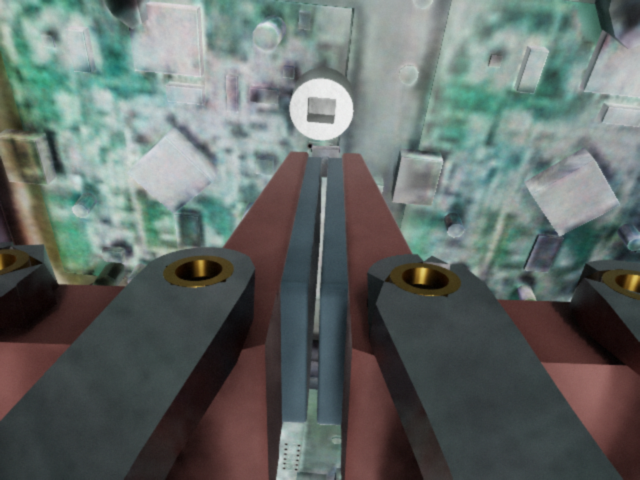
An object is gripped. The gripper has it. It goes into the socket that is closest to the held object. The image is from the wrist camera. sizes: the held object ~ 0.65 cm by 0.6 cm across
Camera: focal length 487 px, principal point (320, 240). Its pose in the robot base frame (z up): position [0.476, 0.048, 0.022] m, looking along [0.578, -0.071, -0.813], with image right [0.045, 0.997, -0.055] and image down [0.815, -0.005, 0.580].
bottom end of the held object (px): (325, 156)
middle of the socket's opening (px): (321, 110)
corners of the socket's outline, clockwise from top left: (308, 96), (336, 99), (334, 124), (306, 121)
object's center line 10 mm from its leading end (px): (324, 169)
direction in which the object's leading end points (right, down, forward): [0.03, -0.44, 0.90]
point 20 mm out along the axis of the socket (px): (316, 142)
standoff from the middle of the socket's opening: 20.5 mm
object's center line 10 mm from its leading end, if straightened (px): (323, 176)
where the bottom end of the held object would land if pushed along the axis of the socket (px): (329, 123)
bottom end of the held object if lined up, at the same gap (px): (316, 142)

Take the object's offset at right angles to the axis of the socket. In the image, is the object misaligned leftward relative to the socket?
No

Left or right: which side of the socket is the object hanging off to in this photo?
right

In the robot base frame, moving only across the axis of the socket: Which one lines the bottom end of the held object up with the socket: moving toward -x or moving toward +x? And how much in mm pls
3.5 mm -x

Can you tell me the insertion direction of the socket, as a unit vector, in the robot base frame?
[0.00, 0.00, -1.00]

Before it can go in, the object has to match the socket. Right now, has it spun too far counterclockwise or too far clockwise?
counterclockwise

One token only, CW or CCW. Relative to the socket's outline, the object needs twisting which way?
CW

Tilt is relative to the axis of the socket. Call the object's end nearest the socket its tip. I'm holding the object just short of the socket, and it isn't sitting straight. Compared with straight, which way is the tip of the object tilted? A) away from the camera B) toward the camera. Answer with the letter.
A

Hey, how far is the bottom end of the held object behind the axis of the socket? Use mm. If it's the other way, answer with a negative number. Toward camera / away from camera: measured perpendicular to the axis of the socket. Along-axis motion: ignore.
3.1

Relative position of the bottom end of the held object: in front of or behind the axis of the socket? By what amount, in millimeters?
3.1 mm behind

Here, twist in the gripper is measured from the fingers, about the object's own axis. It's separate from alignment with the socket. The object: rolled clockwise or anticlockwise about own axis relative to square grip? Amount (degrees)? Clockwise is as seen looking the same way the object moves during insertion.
1° anticlockwise

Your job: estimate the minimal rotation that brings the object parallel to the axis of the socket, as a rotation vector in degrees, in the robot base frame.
[2, 9, 0]

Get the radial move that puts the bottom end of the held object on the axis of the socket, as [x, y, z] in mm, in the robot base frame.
[-3.5, -2.0, 0.0]
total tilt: 10°
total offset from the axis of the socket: 4.0 mm
